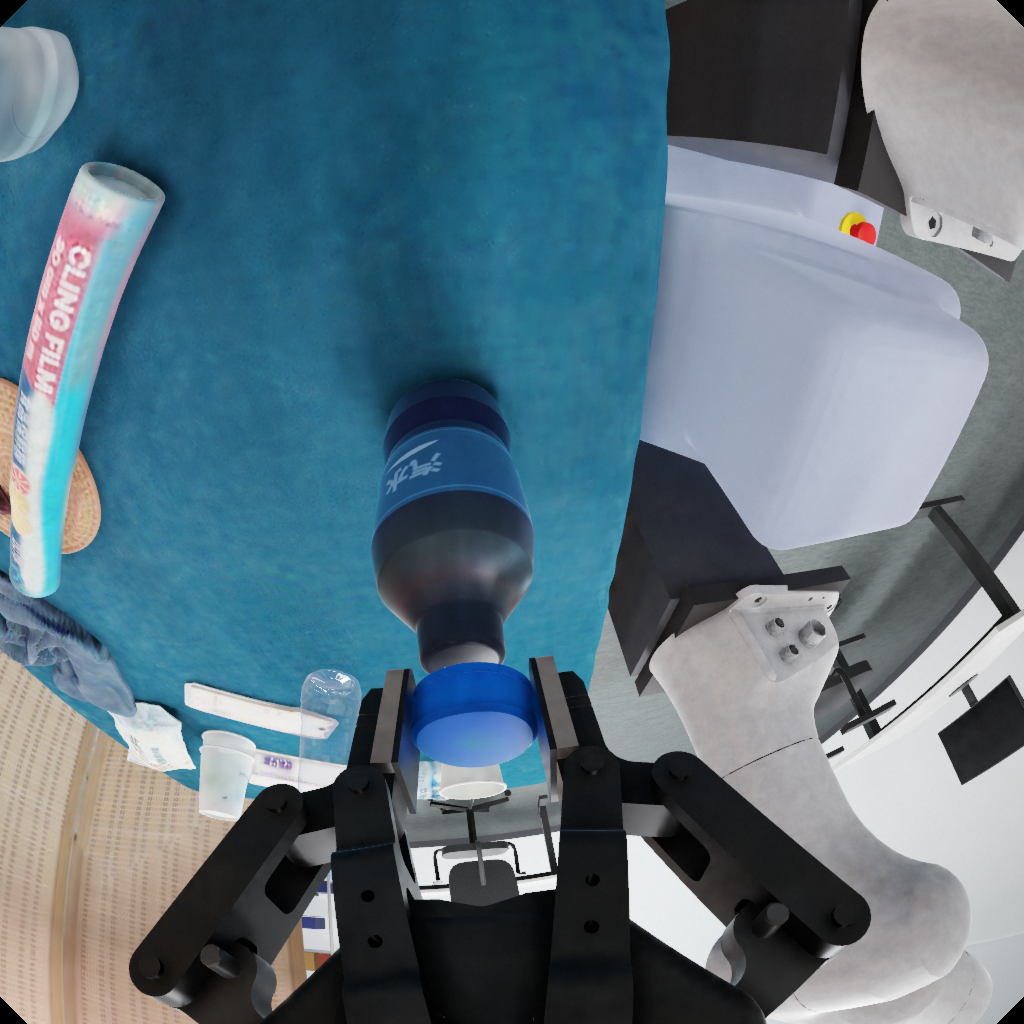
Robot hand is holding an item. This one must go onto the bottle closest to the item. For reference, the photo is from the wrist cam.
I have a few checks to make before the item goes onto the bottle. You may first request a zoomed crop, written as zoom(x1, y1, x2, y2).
zoom(380, 580, 590, 790)
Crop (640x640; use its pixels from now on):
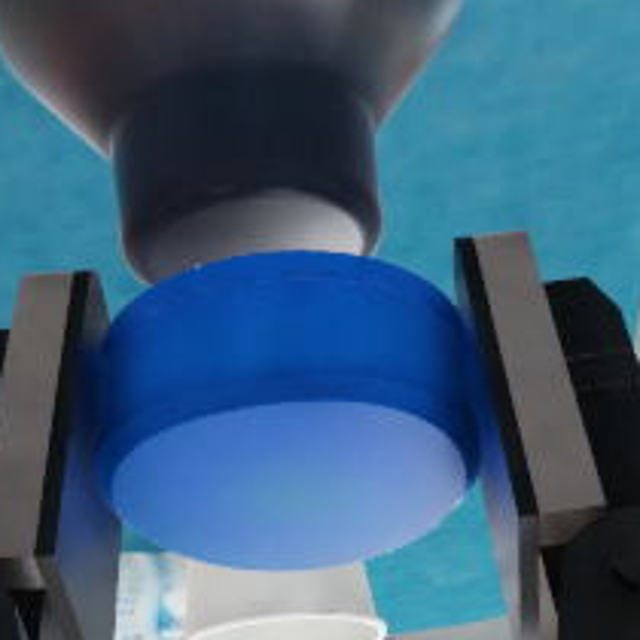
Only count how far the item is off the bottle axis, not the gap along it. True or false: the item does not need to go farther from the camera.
False
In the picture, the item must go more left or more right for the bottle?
More left
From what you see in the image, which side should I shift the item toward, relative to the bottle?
The left
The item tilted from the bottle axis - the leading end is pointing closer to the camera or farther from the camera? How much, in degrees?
farther, 11°
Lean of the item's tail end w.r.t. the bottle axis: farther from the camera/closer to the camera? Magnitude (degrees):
closer, 11°
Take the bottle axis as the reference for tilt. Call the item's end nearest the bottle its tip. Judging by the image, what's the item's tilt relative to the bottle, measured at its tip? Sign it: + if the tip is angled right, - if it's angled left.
2°
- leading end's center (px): (284, 360)
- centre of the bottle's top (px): (253, 254)
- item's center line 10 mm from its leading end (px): (290, 447)
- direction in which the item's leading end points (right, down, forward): [-0.11, -0.52, 0.85]
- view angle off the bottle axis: 60°
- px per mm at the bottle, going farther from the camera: 4.7
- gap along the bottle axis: 17 mm
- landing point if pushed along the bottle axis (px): (267, 211)
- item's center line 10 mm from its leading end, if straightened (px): (295, 456)
